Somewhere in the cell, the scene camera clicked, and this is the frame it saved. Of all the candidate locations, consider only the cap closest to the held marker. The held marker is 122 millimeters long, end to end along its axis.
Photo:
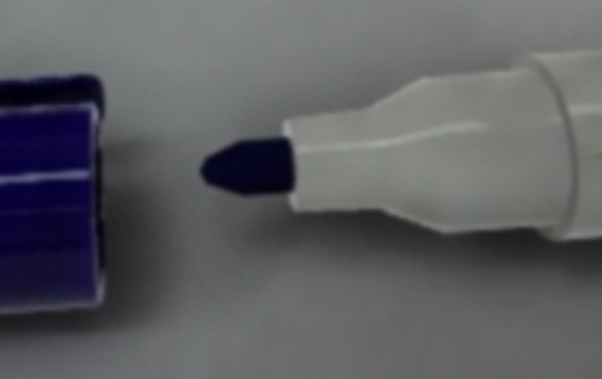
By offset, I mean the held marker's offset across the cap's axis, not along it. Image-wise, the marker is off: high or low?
High
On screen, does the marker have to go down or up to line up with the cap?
Down
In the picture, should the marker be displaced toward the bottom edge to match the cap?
Yes
